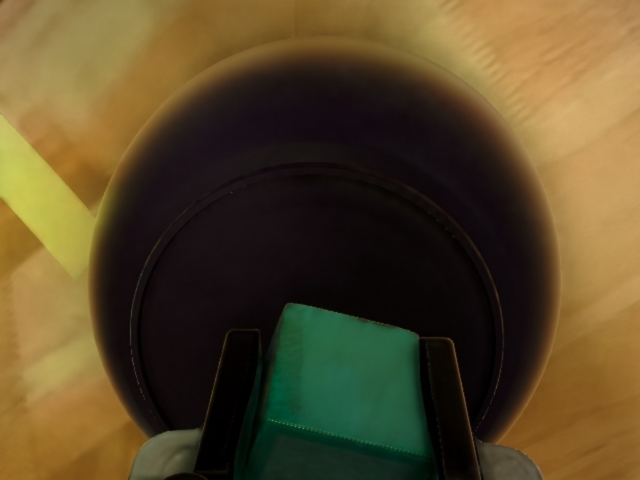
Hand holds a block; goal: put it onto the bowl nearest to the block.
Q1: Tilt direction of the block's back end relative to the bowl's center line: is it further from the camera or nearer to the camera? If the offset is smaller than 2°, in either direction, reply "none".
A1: further
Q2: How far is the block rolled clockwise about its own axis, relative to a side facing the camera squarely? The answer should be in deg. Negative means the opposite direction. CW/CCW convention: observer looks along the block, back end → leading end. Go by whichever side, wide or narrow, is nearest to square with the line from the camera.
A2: 16
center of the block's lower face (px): (338, 351)
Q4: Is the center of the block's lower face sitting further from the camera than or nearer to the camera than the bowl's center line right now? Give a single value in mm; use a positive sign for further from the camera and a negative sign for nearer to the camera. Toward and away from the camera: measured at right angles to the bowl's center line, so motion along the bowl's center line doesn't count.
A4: -11.9
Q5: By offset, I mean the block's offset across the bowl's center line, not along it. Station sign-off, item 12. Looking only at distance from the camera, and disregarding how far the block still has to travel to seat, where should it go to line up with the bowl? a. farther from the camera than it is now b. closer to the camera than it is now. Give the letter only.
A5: a
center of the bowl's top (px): (314, 349)
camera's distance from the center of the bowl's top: 17.4 cm
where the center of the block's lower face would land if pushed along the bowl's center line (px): (340, 312)
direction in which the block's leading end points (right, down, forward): [0.06, -0.57, 0.82]
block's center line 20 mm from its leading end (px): (335, 420)
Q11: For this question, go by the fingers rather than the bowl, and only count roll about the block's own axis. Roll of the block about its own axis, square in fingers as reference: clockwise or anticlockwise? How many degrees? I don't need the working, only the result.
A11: clockwise, 16°
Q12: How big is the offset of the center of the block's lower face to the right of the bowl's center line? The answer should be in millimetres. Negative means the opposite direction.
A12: 6.4
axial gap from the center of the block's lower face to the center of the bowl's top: 23.7 mm
